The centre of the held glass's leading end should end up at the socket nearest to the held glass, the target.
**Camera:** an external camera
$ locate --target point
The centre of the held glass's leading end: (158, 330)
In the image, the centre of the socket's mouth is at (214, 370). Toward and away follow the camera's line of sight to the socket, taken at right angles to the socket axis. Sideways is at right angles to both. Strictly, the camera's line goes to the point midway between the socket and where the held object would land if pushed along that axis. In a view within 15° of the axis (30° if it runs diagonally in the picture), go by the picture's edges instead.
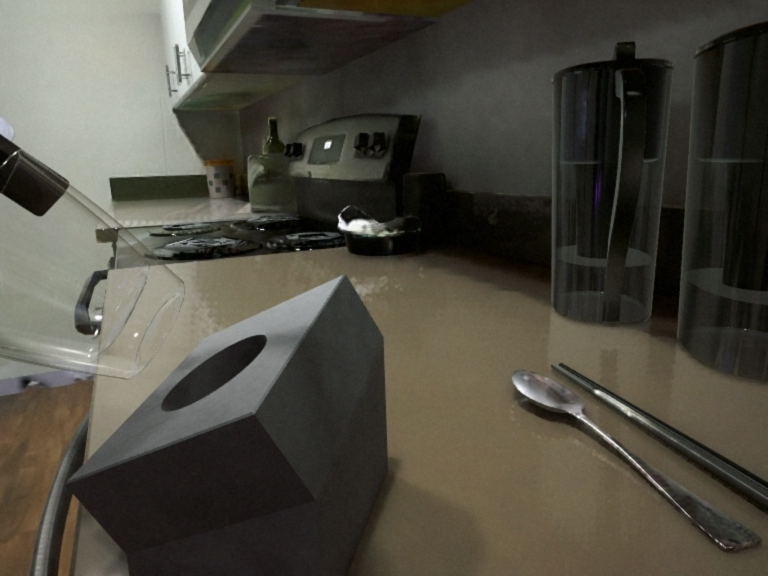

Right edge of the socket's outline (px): (265, 335)
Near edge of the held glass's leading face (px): (168, 340)
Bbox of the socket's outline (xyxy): [161, 334, 266, 411]
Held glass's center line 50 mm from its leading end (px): (37, 272)
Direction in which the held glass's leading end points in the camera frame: [0.73, 0.48, 0.49]
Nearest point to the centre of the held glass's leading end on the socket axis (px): (176, 317)
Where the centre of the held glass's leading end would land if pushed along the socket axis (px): (198, 384)
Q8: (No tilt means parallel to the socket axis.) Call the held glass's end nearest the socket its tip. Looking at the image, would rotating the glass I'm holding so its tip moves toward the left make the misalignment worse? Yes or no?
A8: No
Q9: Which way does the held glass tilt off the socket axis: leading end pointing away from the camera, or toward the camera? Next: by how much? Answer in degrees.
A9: Away, 7 deg
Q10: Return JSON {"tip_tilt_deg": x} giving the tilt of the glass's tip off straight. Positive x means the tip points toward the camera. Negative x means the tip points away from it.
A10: {"tip_tilt_deg": -7}
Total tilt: 27 deg
